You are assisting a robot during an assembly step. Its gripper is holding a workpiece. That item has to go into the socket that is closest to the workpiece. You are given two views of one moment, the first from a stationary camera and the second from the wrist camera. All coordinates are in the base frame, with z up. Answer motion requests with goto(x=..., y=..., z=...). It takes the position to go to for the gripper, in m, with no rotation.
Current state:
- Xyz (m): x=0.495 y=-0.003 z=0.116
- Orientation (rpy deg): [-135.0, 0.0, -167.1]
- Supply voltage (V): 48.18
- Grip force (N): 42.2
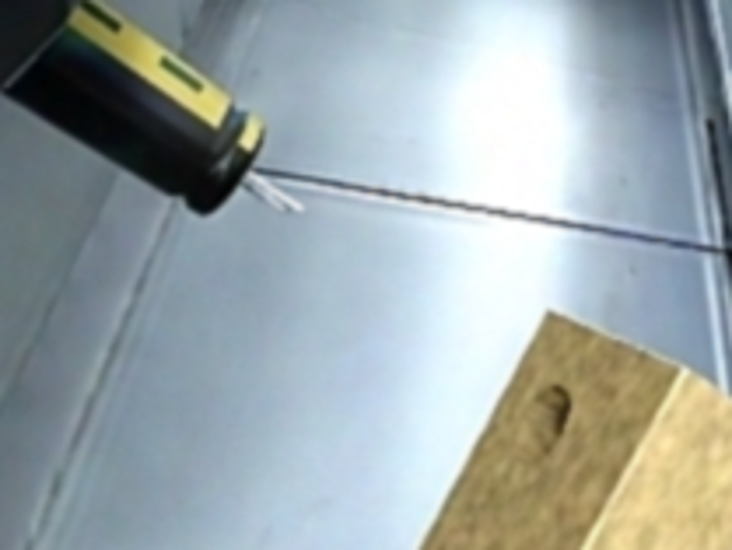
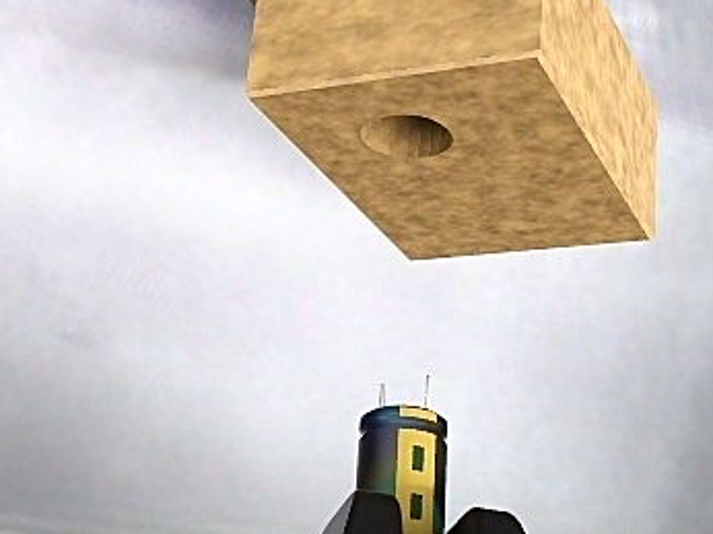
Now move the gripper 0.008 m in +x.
goto(x=0.503, y=-0.003, z=0.116)

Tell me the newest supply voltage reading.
48.18 V
